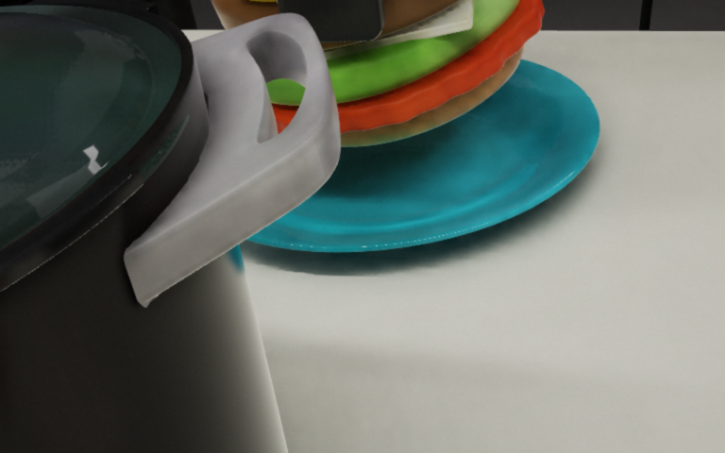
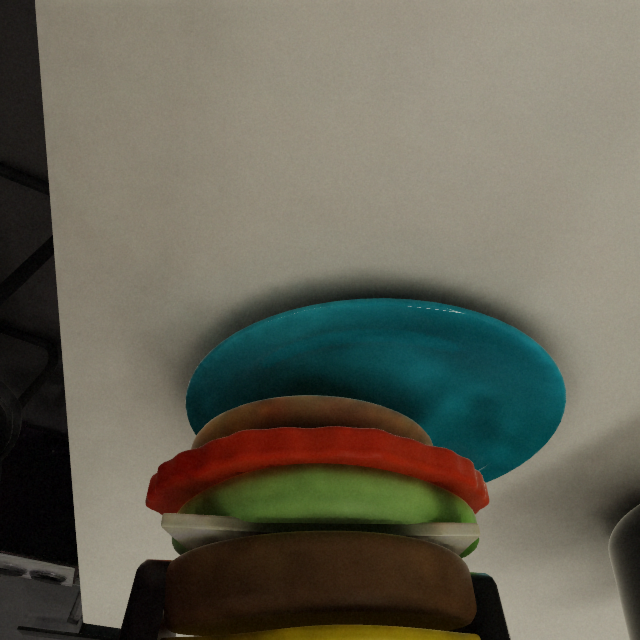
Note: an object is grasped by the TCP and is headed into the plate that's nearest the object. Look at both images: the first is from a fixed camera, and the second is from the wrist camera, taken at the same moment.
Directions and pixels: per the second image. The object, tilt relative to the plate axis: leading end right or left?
Left
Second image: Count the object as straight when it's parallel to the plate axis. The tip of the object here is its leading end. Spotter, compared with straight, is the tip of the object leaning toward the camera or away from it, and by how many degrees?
Toward the camera, 6°
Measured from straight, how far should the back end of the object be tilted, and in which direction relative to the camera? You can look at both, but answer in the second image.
6°, toward the camera
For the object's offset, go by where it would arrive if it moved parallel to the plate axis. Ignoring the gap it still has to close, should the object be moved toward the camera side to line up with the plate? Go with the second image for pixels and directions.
No
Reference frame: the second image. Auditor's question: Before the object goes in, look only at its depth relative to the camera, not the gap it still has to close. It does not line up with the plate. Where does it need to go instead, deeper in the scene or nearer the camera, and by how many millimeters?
Deeper in the scene, 3 mm
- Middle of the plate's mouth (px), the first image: (392, 143)
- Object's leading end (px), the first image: (402, 83)
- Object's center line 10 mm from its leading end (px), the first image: (391, 48)
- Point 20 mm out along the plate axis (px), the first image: (377, 66)
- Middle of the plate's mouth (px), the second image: (373, 426)
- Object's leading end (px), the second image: (312, 444)
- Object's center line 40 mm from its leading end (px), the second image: (311, 626)
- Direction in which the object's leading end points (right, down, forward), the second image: [-0.01, -0.80, 0.59]
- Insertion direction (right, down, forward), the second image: [0.08, -0.73, 0.68]
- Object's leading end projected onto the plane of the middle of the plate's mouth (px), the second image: (315, 417)
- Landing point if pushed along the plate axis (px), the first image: (408, 112)
